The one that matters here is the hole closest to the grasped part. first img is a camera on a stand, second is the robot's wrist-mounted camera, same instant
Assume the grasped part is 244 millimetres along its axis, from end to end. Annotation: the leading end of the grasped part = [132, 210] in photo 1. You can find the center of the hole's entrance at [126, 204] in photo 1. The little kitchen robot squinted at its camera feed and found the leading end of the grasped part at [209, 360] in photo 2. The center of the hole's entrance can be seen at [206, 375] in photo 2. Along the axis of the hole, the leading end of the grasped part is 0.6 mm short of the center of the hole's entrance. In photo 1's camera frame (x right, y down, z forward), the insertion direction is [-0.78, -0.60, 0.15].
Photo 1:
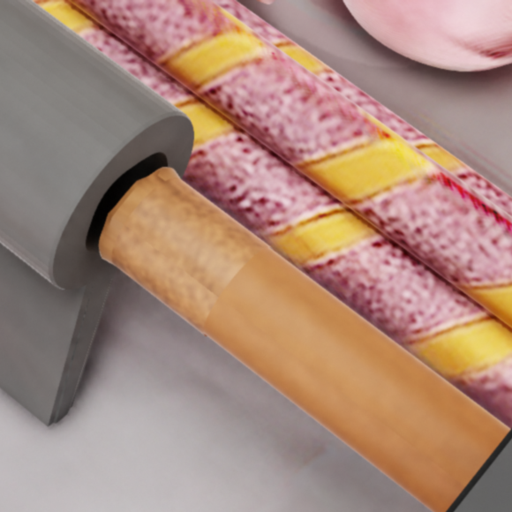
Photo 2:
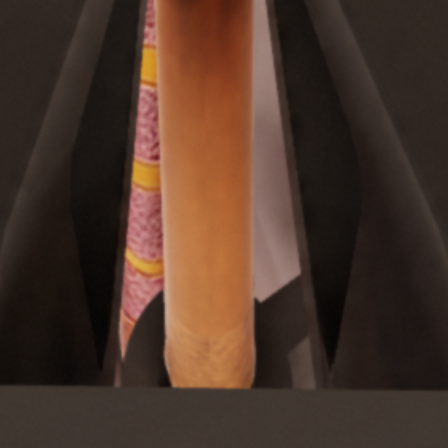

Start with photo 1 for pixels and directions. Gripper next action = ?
Move the grasped part 2.3 mm closer to the camera. Then guide it straight in.
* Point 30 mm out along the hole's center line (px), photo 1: [268, 313]
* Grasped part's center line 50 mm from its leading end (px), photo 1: [371, 393]
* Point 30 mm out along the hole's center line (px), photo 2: [204, 264]
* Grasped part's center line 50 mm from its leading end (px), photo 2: [206, 172]
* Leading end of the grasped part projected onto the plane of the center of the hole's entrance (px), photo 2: [209, 362]
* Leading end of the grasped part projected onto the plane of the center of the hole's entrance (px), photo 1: [129, 208]

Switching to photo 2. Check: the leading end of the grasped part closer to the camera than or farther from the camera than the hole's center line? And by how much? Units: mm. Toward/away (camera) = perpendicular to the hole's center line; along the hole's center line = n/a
Farther, 2.1 mm

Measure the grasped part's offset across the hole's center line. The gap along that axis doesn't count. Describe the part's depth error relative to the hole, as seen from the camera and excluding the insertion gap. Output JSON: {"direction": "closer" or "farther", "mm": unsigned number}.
{"direction": "farther", "mm": 2.1}

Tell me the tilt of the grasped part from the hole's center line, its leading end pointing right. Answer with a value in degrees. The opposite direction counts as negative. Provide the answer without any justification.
0

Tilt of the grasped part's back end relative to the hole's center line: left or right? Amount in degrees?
0°
